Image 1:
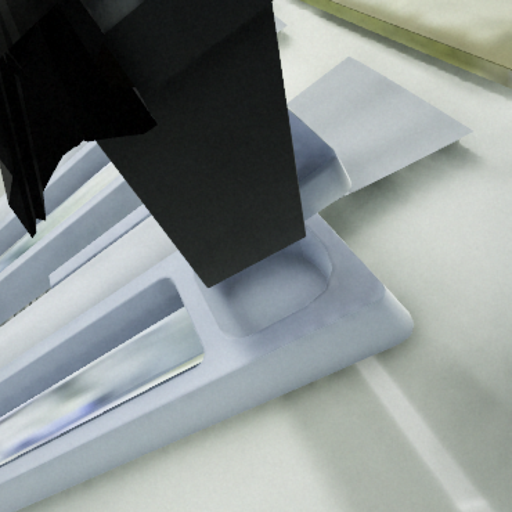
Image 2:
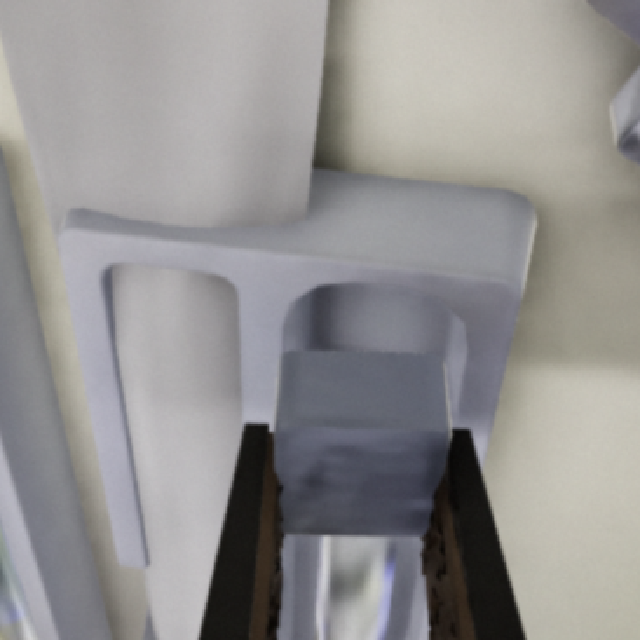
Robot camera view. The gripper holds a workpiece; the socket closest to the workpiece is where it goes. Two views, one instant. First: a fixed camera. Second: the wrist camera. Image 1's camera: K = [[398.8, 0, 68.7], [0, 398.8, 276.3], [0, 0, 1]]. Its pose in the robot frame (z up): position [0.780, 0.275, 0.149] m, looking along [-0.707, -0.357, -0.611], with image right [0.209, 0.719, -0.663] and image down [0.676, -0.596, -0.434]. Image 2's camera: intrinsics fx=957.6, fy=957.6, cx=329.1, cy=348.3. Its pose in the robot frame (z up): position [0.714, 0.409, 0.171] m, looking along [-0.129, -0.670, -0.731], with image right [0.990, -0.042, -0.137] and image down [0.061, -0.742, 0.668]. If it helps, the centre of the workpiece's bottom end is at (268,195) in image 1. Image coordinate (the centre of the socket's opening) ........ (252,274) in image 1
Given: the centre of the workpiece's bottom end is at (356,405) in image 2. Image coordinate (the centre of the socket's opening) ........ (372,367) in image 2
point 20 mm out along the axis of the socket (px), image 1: (227,245)
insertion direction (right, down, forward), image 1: [0.66, 0.43, 0.61]
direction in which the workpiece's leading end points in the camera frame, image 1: [0.70, 0.29, 0.66]
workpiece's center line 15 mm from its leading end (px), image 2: (358,476)
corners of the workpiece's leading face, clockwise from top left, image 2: (278,342), (445,347), (425,460), (279,457)
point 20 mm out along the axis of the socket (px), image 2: (361,438)
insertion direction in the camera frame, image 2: [0.14, -0.67, 0.73]
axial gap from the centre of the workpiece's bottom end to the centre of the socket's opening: 27.6 mm
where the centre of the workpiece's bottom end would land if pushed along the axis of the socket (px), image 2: (373,305)
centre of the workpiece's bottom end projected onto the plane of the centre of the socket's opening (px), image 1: (298,243)

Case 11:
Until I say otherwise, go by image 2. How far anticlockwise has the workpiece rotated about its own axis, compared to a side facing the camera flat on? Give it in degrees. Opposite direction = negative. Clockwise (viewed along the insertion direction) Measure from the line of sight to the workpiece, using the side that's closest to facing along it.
-4

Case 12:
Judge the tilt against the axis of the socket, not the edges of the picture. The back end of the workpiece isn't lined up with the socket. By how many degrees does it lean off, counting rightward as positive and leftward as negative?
+8°

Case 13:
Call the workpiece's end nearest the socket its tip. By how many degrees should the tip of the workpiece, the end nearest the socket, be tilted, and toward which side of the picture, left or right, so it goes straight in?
8° to the right

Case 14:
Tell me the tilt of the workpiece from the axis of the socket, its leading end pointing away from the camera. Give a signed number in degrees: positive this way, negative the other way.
-5

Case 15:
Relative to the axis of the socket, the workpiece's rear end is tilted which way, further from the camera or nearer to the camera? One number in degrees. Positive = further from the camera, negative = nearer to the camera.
+5

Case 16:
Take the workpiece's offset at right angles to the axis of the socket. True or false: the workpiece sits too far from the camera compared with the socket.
False

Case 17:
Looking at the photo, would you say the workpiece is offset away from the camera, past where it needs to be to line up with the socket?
No

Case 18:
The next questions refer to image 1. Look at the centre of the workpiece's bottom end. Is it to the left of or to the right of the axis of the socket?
right

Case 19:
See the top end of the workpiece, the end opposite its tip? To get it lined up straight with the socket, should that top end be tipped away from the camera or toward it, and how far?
Away from the camera, 8 degrees.

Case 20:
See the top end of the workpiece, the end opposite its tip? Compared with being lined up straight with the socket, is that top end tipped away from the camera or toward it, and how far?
Toward the camera, 8 degrees.

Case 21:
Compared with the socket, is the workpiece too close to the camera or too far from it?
Too far

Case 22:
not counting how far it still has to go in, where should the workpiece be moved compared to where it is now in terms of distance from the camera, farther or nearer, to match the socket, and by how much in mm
nearer, 0.7 mm
